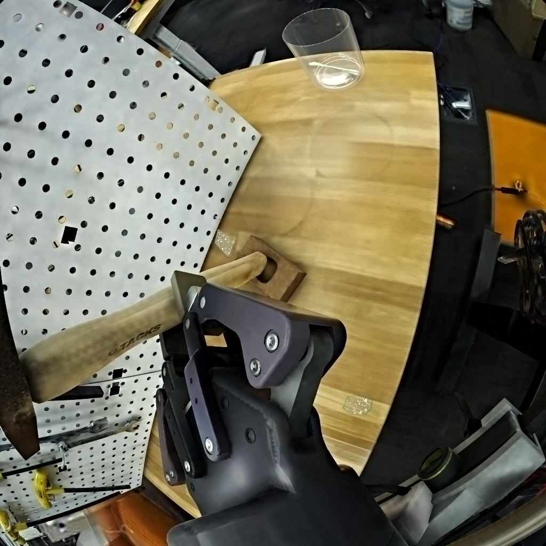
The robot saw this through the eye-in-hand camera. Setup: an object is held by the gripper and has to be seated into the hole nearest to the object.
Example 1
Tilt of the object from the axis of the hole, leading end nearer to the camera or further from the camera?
Further
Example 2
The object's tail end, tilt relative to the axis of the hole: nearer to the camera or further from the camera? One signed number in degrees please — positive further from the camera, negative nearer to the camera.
-13.5
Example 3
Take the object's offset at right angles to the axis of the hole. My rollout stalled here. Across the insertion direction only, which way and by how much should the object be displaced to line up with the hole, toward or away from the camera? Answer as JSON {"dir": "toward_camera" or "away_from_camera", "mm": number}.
{"dir": "toward_camera", "mm": 5.7}
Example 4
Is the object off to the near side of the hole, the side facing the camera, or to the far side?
far
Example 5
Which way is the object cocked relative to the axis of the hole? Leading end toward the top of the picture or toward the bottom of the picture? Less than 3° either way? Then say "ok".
Up
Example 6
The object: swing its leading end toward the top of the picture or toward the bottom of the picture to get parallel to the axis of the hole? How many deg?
Down, 13.2°
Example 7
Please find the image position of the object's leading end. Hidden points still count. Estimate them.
(257, 263)
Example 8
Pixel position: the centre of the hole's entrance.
(266, 270)
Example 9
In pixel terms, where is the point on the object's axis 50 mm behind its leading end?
(239, 272)
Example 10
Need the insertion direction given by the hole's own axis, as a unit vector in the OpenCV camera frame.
[0.46, 0.07, 0.88]
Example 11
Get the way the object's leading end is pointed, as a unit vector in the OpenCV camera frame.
[0.28, -0.19, 0.94]
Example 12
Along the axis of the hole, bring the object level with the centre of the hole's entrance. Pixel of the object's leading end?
(262, 264)
